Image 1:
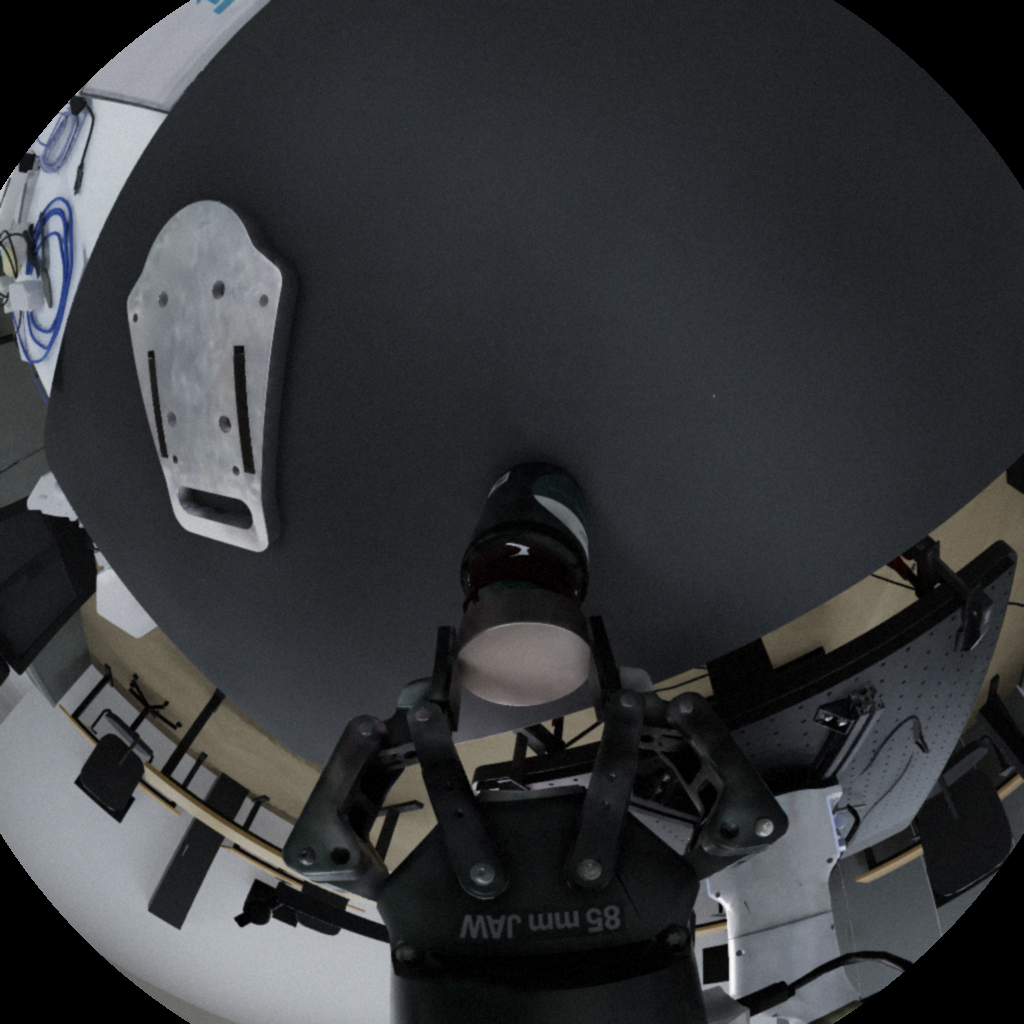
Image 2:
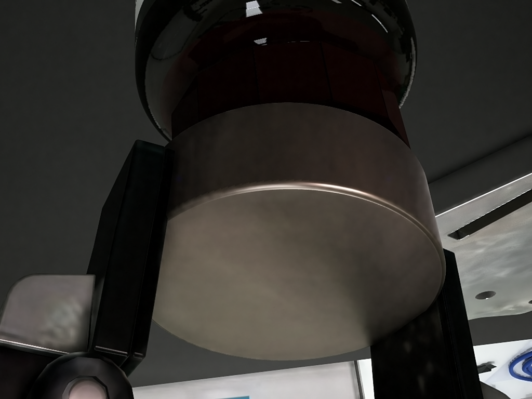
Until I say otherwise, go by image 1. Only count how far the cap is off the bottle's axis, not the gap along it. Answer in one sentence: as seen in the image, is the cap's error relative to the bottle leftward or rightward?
Its error is rightward.
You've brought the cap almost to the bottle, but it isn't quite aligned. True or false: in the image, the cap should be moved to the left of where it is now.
True
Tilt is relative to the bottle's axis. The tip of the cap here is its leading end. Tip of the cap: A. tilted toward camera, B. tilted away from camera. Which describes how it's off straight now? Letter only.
A
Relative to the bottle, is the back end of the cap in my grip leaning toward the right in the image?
Yes
